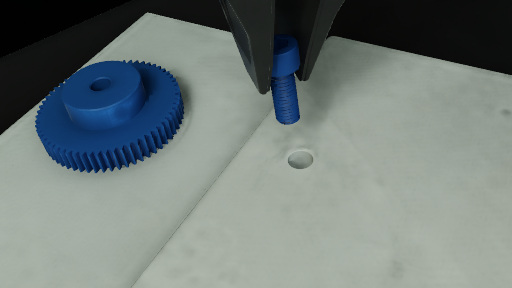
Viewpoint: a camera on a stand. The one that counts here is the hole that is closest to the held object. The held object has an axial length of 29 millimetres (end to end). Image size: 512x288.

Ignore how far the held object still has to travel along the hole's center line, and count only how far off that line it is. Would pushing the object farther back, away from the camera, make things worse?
Yes

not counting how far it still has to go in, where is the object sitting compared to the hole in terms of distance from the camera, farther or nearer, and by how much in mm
farther, 2.1 mm

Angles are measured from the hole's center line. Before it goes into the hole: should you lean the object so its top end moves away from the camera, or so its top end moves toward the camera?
toward
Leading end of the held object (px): (288, 117)
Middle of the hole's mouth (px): (300, 159)
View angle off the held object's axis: 53°
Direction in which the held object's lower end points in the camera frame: [0.15, 0.76, 0.63]
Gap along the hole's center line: 18.6 mm
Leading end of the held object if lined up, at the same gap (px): (297, 120)
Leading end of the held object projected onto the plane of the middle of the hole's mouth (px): (291, 156)
